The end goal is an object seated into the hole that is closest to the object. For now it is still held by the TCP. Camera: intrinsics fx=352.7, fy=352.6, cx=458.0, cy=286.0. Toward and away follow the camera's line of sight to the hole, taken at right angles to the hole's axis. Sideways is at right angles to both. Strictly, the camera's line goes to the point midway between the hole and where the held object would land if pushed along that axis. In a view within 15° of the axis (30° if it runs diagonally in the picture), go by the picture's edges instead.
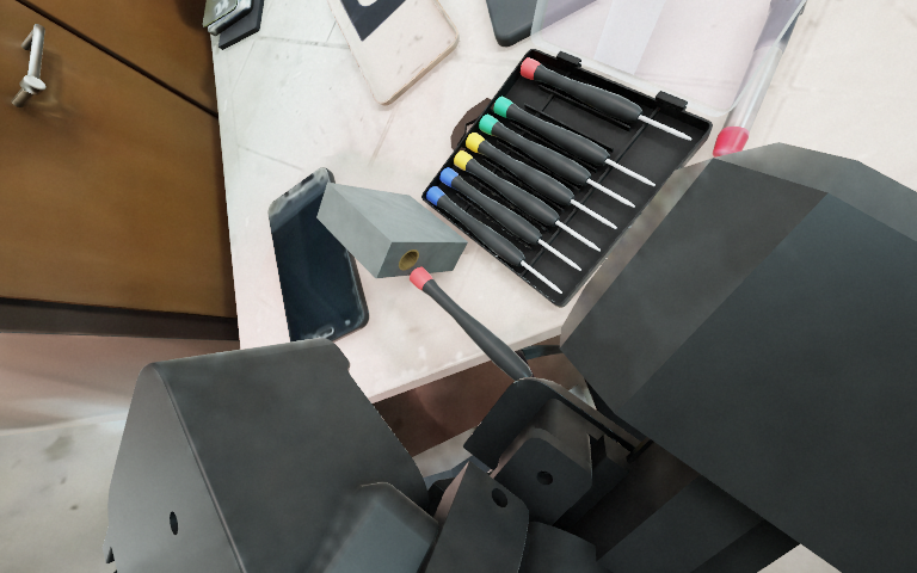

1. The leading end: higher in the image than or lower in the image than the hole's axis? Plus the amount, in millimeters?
3 mm lower
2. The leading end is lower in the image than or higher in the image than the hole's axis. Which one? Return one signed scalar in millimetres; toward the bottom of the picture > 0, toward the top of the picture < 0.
3
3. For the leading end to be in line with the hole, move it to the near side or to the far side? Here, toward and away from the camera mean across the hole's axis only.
near side
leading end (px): (415, 273)
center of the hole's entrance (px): (408, 260)
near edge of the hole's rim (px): (404, 255)
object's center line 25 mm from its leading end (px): (445, 301)
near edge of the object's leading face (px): (411, 270)
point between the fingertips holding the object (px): (554, 402)
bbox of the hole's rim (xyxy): [400, 251, 417, 268]
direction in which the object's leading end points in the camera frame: [-0.67, -0.60, 0.43]
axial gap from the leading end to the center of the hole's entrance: 3 mm
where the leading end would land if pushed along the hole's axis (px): (411, 270)
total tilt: 0.1 deg
